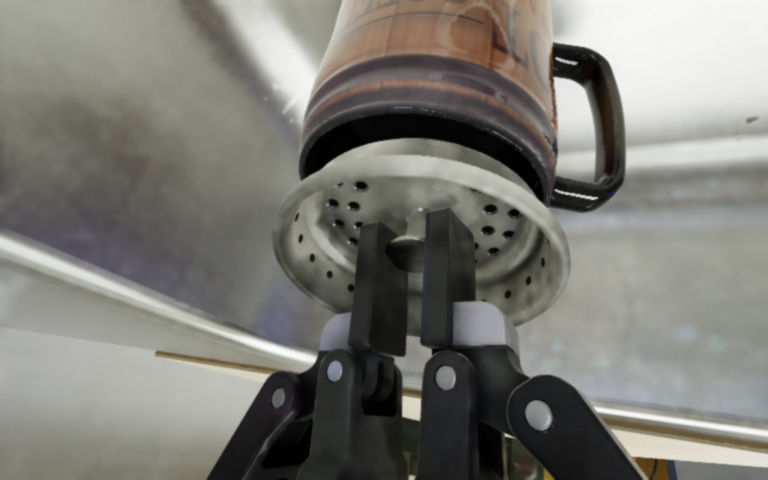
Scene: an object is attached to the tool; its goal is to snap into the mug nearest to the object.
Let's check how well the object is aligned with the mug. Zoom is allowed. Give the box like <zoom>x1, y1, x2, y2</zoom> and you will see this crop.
<zoom>200, 0, 670, 470</zoom>
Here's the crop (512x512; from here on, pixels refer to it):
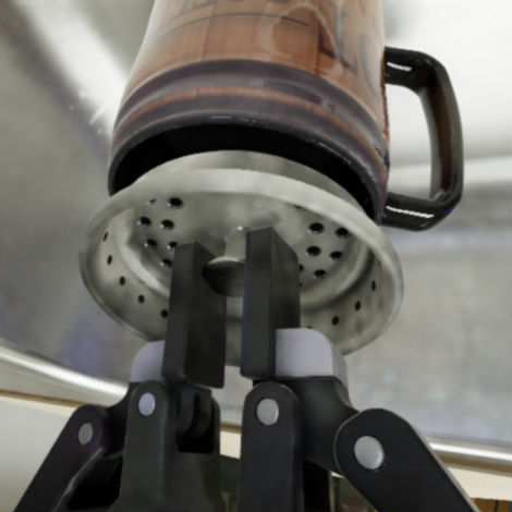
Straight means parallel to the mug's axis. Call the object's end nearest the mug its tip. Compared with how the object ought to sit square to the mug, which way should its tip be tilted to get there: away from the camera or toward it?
Toward it
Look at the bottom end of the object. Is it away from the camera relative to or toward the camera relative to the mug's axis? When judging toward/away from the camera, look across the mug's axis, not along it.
toward
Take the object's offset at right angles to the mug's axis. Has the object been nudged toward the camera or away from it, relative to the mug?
Toward it
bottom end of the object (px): (240, 236)
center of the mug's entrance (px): (237, 220)
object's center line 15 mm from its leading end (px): (234, 276)
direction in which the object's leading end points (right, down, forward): [0.16, -0.78, 0.60]
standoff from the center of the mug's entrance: 9 mm
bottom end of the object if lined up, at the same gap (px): (234, 245)
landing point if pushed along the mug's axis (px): (243, 210)
